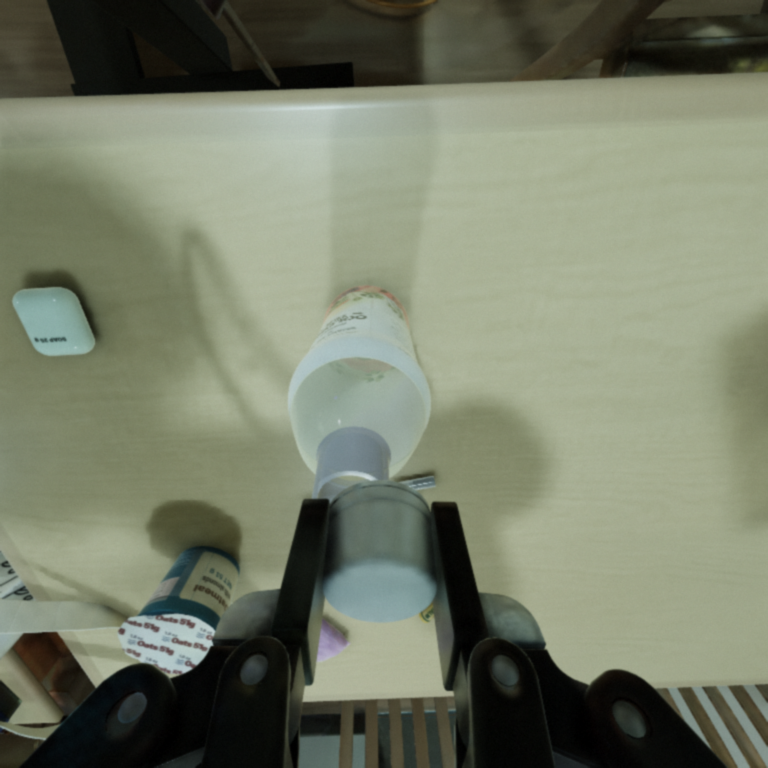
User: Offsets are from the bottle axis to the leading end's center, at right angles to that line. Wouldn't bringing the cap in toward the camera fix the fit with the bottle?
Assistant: Yes
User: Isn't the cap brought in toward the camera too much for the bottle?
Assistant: No
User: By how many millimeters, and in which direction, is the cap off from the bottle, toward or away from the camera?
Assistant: 1 mm away from the camera
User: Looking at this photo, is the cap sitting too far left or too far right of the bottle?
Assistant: It's sitting too far right.
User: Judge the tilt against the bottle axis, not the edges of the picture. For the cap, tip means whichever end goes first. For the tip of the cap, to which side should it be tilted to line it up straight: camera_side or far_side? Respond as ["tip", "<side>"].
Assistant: ["tip", "far_side"]
